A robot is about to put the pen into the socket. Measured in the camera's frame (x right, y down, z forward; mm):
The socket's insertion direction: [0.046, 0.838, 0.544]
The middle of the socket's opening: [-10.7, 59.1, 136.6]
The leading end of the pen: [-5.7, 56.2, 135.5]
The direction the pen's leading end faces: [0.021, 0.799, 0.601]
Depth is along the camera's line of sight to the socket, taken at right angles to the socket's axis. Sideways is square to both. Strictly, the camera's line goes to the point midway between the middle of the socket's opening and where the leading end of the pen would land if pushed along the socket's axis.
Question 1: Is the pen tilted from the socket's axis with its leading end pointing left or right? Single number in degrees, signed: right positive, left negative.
-0.7
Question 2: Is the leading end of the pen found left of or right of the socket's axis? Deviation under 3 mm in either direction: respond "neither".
Right
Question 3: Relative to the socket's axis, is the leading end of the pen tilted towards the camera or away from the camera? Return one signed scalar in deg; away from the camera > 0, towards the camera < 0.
4.2
